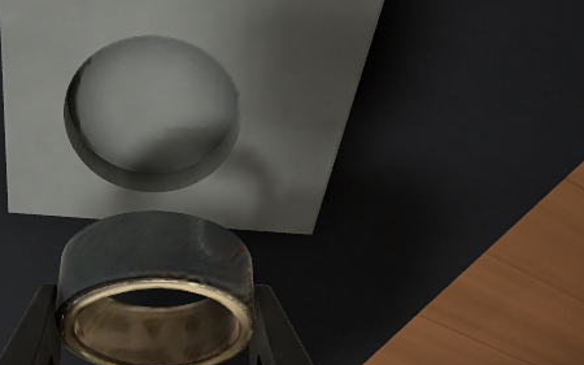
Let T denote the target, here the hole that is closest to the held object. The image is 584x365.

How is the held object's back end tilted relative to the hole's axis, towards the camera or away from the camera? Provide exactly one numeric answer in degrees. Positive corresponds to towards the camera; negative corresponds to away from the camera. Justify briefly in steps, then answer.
If it were straight, the held object would be seen about 41° from end-on
It's seen about 56° from end-on
Its back end leans 56 - 41 = 15° away from the camera, so its leading end points towards the camera
=> -15
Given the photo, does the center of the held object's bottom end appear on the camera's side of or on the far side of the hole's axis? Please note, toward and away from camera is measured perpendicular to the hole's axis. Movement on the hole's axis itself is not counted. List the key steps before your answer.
Leading end at x=157, y=269, hole at x=153, y=120
Gap along the axis ≈ 40.3 mm
Pushed straight in, it lands at x=155, y=175
Its miss has a component of 55.0 px away from the camera
Scale that way ≈ 3.14 px/mm
Offset = 55.0 / 3.14 = 17.5 mm
=> far side
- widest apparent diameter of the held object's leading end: 191 px
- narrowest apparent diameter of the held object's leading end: 105 px
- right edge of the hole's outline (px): x=241, y=118
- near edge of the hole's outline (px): x=151, y=33
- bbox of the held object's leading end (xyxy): [61, 211, 251, 316]
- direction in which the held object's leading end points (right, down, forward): [-0.01, -0.81, 0.58]
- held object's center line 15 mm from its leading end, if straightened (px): x=157, y=314
